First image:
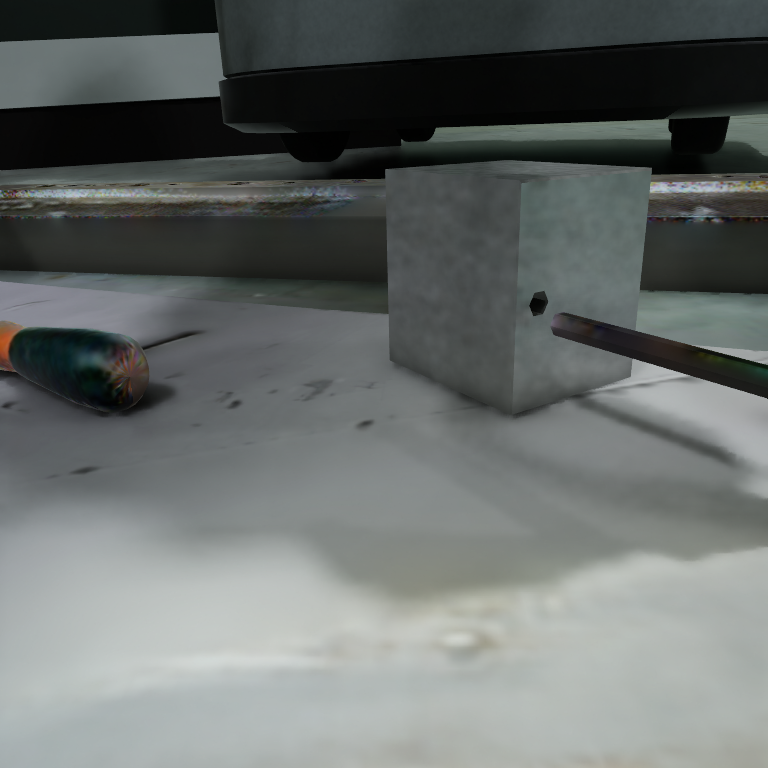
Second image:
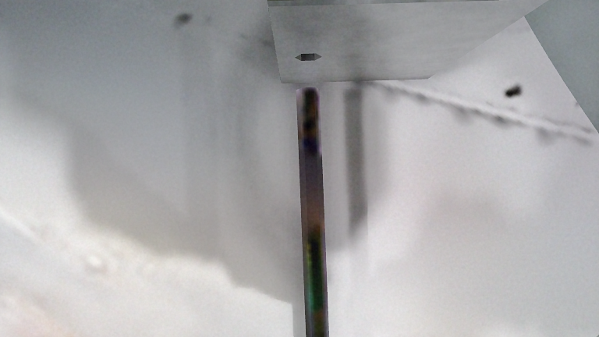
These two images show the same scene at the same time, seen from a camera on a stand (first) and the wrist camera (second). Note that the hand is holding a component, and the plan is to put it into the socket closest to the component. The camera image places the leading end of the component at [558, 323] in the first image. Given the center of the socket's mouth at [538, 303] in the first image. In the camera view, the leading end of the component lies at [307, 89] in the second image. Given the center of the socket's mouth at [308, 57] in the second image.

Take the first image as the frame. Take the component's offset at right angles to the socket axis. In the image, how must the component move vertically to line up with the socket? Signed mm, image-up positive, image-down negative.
+3 mm
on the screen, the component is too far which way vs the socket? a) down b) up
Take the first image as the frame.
a
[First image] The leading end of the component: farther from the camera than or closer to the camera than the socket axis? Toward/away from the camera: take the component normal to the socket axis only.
Farther
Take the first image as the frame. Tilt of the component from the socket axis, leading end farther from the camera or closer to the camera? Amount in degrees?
0.2° closer
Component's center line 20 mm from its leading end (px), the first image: [632, 344]
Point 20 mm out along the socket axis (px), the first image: [608, 322]
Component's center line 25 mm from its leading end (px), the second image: [311, 197]
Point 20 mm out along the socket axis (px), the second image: [311, 147]
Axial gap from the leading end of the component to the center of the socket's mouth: 6 mm
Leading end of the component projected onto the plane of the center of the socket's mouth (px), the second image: [306, 61]
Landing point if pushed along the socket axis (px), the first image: [537, 317]
